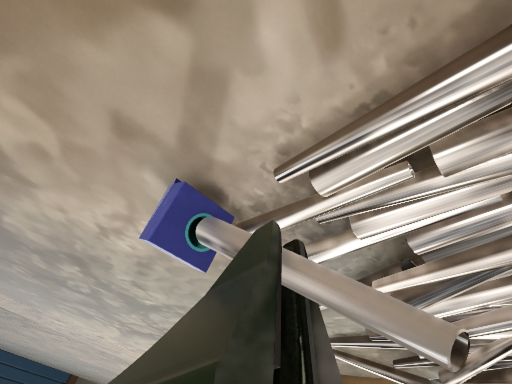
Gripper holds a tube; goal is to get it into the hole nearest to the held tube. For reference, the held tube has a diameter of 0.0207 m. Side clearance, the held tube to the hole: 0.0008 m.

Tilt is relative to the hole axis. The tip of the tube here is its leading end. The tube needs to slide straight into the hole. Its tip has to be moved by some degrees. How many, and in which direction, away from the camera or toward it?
4 degrees, toward the camera.
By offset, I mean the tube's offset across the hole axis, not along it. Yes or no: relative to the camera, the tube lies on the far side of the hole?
Yes
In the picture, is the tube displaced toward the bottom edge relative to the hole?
No
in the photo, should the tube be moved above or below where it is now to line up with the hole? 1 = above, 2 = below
2
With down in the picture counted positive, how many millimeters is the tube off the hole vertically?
-1.3 mm
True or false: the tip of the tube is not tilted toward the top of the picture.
False
